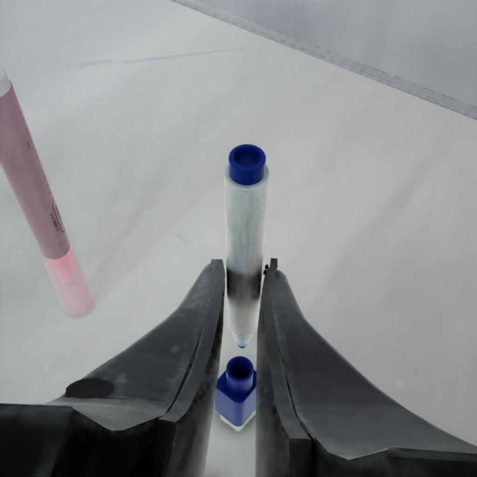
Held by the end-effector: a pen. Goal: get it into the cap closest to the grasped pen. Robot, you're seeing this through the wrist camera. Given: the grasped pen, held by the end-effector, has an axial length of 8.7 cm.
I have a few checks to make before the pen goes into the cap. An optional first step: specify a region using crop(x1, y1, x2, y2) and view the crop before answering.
crop(180, 290, 310, 420)
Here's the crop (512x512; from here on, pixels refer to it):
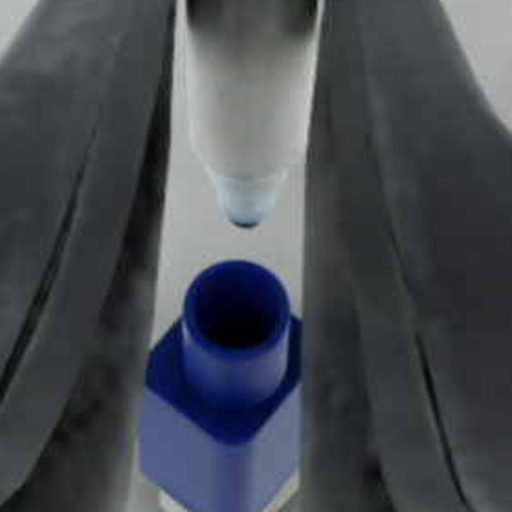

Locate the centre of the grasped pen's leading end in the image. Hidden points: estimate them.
[246, 216]

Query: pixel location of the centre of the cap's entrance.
[236, 307]

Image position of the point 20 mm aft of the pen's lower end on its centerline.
[249, 101]

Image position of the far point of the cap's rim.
[237, 266]

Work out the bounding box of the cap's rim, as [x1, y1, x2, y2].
[192, 267, 280, 348]

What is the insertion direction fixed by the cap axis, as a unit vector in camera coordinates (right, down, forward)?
[-0.01, 0.63, 0.78]

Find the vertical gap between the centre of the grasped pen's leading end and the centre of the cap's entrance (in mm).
5 mm

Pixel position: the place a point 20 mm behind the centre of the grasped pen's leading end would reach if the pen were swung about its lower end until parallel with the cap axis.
[250, 93]

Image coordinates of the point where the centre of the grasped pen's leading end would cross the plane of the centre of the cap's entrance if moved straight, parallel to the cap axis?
[245, 242]

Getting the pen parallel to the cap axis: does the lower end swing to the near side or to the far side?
near side

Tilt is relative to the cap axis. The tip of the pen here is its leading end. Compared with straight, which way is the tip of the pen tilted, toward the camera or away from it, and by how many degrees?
Away from the camera, 2°

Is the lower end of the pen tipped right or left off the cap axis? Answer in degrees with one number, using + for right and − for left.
0

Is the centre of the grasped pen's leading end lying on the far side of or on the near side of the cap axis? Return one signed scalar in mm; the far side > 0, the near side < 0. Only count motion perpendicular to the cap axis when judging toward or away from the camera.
6

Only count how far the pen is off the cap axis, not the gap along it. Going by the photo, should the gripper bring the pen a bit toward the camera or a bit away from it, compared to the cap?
A bit toward the camera, 6 mm.

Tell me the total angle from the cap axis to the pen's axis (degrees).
2°
